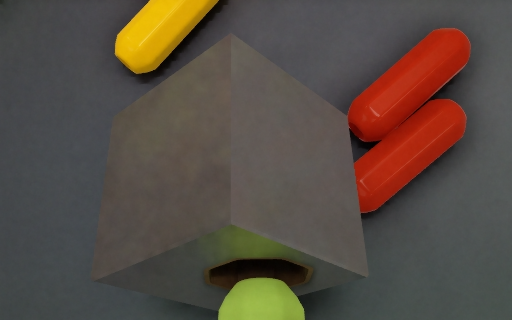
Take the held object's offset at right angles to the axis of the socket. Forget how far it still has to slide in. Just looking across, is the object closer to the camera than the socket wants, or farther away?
farther away
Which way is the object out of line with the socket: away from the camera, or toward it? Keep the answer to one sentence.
It is out of line away from the camera.
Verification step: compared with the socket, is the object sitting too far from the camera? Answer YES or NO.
YES
